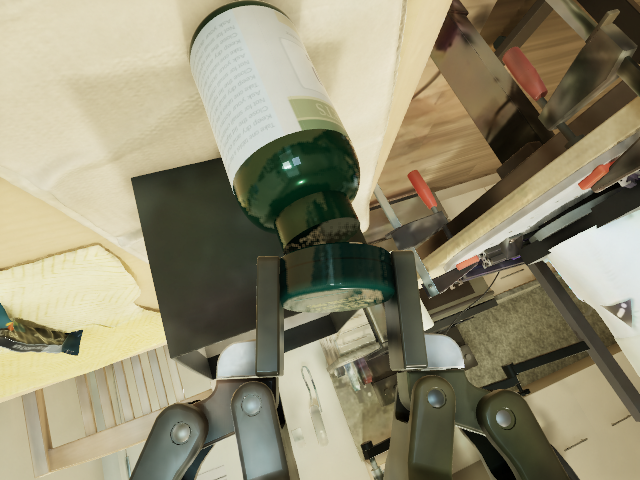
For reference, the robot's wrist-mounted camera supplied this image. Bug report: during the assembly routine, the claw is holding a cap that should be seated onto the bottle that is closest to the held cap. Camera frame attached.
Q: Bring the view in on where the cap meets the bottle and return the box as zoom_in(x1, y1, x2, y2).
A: zoom_in(250, 160, 430, 340)
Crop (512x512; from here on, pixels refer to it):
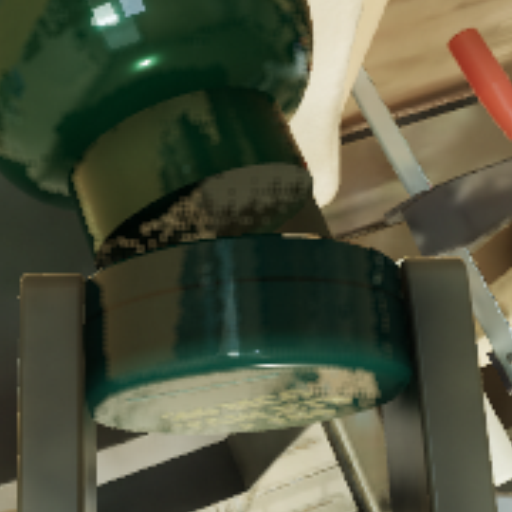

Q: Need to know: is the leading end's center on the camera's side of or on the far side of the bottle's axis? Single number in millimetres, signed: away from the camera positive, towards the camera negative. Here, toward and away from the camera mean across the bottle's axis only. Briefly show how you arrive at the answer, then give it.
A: Leading end at (236, 290), bottle at (205, 226)
Gap along the axis ≈ 10.8 mm
Pushed straight on, it lands at (205, 214)
Its miss has a component of 11.2 px towards the camera
Scale that way ≈ 2.75 px/mm
Offset = 11.2 / 2.75 = 4.1 mm
So: -4.1

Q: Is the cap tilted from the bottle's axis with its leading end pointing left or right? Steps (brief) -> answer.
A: Leading end at (236, 290)
10 mm back along its center line: (243, 370)
If it were straight, that would be at (267, 364)
The difference has a component of 24.0 px left
At about 8.38 px/mm, that's 24.0 / 8.38 = 2.9 mm
Its tail end leans asin(2.9 / 10) = 17° that way, so its leading end points right
So: right

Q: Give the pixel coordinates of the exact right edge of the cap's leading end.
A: (399, 271)

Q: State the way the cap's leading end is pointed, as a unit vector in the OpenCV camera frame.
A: [-0.07, -0.93, 0.36]

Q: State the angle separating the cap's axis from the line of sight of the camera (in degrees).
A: 72
